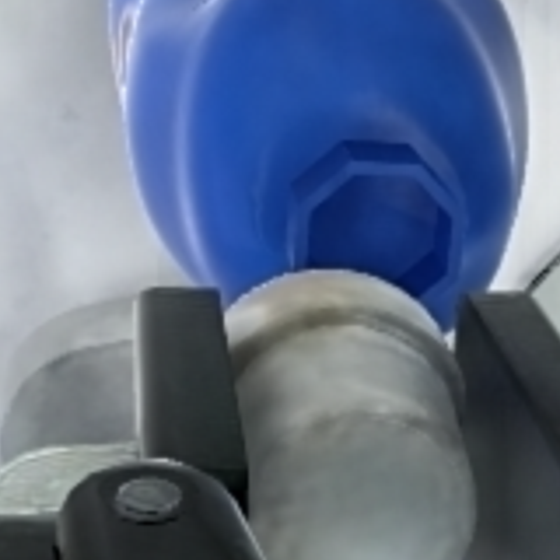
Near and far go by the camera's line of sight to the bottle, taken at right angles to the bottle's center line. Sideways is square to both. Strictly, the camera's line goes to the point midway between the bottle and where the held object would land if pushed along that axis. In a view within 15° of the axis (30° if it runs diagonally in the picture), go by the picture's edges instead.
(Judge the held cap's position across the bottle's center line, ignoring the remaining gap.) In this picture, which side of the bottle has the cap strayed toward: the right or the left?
It has strayed toward the left.
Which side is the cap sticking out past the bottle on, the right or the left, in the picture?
left
